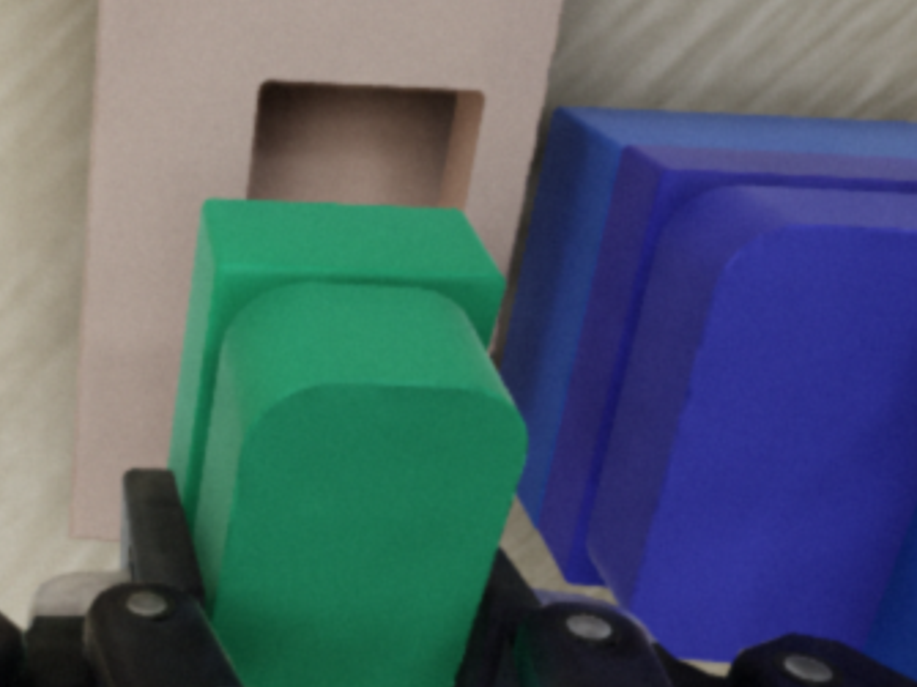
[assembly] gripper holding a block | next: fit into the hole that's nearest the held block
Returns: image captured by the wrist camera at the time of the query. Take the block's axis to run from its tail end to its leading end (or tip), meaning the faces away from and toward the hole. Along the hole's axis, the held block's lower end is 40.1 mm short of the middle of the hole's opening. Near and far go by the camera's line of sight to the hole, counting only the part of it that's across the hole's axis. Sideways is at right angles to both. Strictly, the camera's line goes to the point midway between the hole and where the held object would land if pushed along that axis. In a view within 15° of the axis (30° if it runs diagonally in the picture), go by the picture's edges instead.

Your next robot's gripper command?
Tilt the block's tail end 11° toward the camera, pivoting on its leading end. Move the block 12 mm right and 2 mm toward the camera. Then guide it straight in.
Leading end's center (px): [291, 422]
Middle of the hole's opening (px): [341, 293]
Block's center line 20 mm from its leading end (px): [315, 513]
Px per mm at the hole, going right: 6.6
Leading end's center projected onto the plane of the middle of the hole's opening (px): [272, 325]
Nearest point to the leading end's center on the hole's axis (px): [375, 385]
